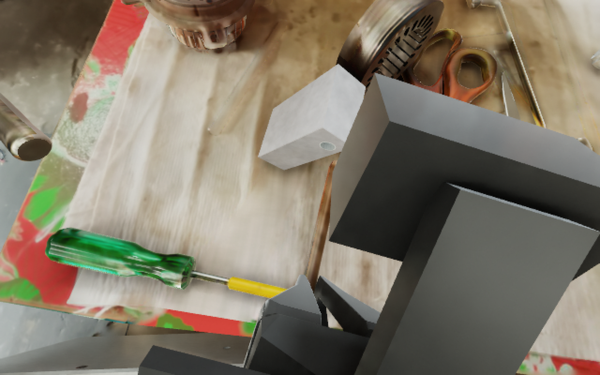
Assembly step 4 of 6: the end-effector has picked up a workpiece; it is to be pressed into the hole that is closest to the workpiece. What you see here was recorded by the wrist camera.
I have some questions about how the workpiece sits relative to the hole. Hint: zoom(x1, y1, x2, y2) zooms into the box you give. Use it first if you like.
zoom(300, 100, 400, 200)
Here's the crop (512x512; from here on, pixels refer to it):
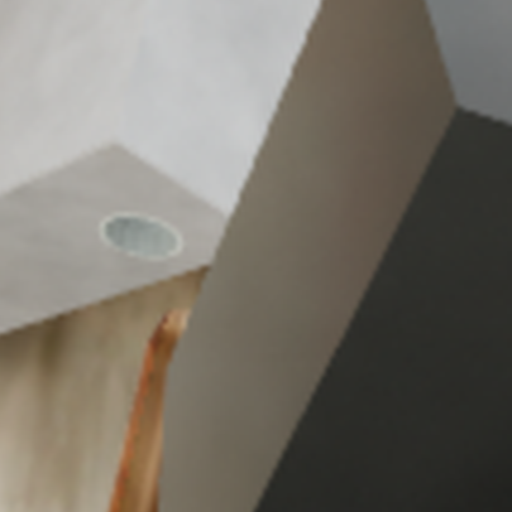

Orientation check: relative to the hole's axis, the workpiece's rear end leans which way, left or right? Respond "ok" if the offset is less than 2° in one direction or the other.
ok
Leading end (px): (185, 320)
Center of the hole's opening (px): (140, 236)
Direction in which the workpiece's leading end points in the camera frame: [0.24, -0.92, 0.32]
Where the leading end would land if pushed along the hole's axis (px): (199, 256)
